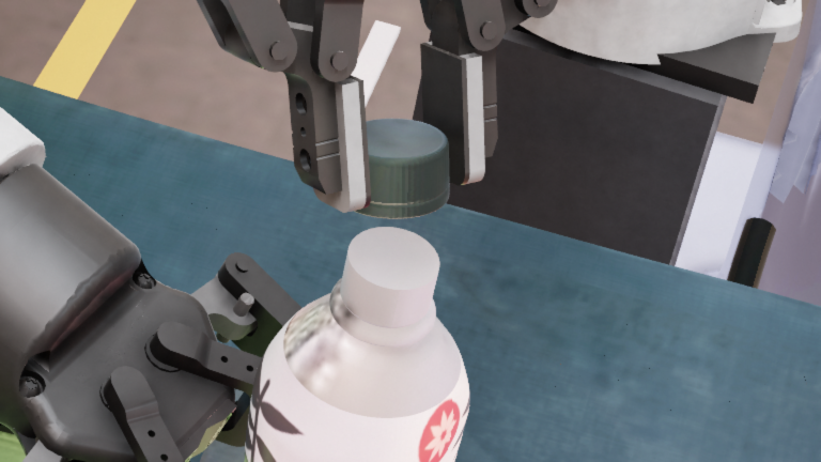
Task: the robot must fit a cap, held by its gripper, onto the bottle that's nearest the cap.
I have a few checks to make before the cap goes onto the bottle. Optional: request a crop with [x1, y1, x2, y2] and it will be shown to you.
[220, 40, 510, 330]
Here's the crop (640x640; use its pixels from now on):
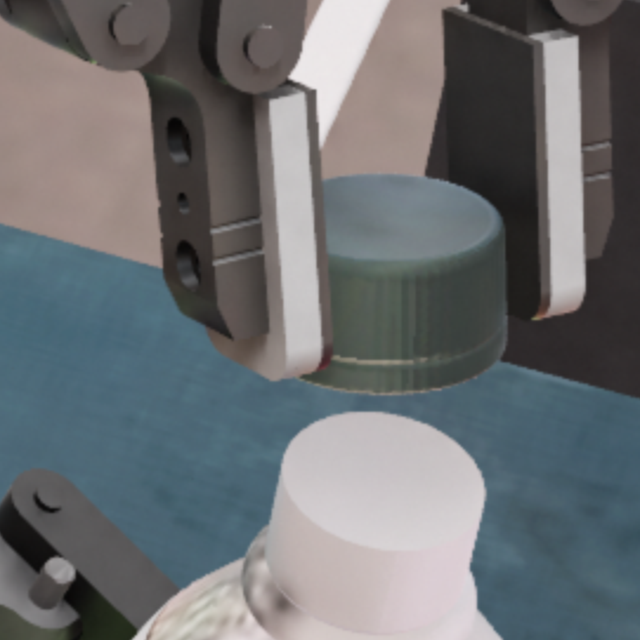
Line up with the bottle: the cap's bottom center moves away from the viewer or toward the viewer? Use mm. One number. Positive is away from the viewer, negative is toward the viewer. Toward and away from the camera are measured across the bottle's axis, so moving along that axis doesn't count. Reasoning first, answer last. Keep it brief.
Bottom at (381, 342), bottle at (383, 479)
Gap along the axis ≈ 24.4 mm
Pushed straight on, it lands at (352, 484)
Its miss has a component of 11.4 px toward the viewer
Scale that way ≈ 4.97 px/mm
Offset = 11.4 / 4.97 = 2.3 mm
Answer: 2.3
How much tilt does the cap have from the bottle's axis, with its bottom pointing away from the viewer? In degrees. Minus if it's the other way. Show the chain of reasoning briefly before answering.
Bottom at (381, 342)
10 mm back along its center line: (382, 271)
If it were straight, that would be at (394, 283)
The difference has a component of 11.3 px away from the viewer
At about 4.9 px/mm, that's 11.3 / 4.9 = 2.3 mm
Its top leans asin(2.3 / 10) = 13° that way, so its bottom points toward the viewer
Answer: -13
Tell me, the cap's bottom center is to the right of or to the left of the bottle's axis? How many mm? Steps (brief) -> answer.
Bottom at (381, 342), bottle at (383, 479)
Gap along the axis ≈ 24.4 mm
Pushed straight on, it lands at (352, 484)
Its miss has a component of 30.2 px to the left
Scale that way ≈ 7.66 px/mm
Offset = 30.2 / 7.66 = 3.9 mm
Answer: Left, 3.9 mm
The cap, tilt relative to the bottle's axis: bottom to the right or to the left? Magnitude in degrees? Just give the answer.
Right, 10 degrees
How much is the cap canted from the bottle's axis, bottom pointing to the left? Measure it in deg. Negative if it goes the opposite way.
-10
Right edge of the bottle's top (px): (485, 500)
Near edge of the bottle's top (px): (370, 546)
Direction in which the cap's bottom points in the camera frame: [-0.02, 0.90, 0.44]
